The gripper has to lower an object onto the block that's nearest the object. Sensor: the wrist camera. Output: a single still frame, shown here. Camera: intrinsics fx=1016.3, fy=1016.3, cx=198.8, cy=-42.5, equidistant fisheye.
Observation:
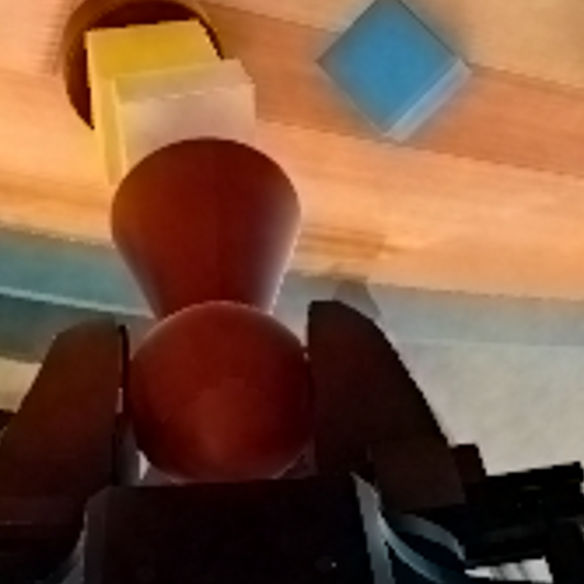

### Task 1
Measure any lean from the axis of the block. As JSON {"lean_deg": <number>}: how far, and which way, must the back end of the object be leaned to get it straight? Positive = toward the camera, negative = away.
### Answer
{"lean_deg": -4}
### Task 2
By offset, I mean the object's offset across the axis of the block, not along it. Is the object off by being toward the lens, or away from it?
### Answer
Away from the lens, 9 mm.
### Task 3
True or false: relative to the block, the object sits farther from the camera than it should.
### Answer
True
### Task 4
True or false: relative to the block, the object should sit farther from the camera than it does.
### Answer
False
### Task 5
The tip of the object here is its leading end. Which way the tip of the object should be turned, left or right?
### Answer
It should be turned to the left.
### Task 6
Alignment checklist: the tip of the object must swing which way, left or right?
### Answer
left
